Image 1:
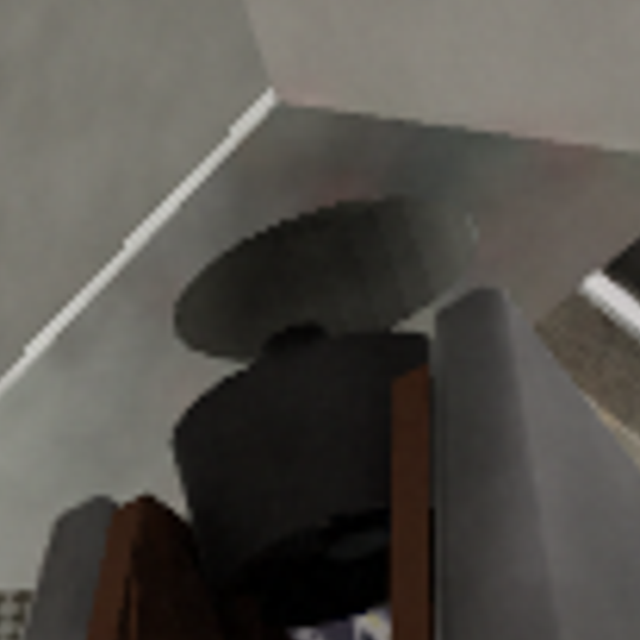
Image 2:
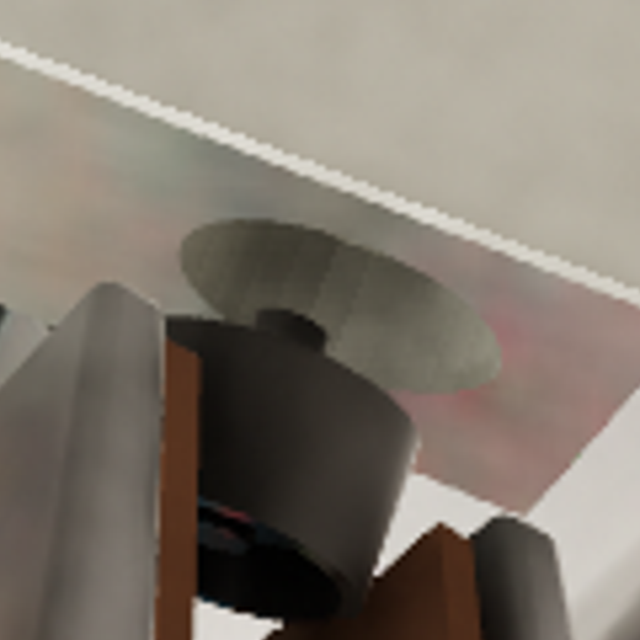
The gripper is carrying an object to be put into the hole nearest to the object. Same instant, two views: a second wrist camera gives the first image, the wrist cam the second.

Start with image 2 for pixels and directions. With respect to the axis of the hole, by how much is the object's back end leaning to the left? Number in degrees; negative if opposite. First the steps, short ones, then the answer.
Leading end at [291, 327]
10 mm back along its center line: [226, 500]
If it were straight, that would be at [222, 499]
The difference has a component of 4.0 px to the right
At about 20.29 px/mm, that's 4.0 / 20.29 = 0.2 mm
Its back end leans asin(0.2 / 10) = 1° that way, so its leading end points to the left
So: -1
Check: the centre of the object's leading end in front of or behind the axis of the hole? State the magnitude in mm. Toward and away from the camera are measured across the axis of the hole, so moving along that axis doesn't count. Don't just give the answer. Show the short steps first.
Image 2: leading end at [291, 327], hole at [336, 309]
Image 1: leading end at [295, 341], hole at [327, 283]
Let g be the gap along the axis, d the offset away from image 2's camera, and s the offset to the right in image 2
s ≈ -1.8 mm
In image 2 it looks 1.7 mm out along the axis: 0.92 g + 0.39 d = 1.7
In image 1 it looks -2.7 mm across the axis (right is positive): 0.75 d + 0.67 s = -2.7
Solving: g = 2.7 mm, d = -2.0 mm
So: In front, 2.0 mm
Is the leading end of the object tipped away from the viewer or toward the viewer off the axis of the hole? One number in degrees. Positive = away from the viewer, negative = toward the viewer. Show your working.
If it were straight, the object would be seen about 68° from end-on
It's seen about 67° from end-on
Its back end leans 68 - 67 = 1° toward the viewer, so its leading end points away from the viewer
So: 1
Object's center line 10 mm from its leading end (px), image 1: [347, 509]
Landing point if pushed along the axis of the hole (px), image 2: [309, 282]
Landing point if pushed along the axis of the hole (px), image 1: [282, 299]
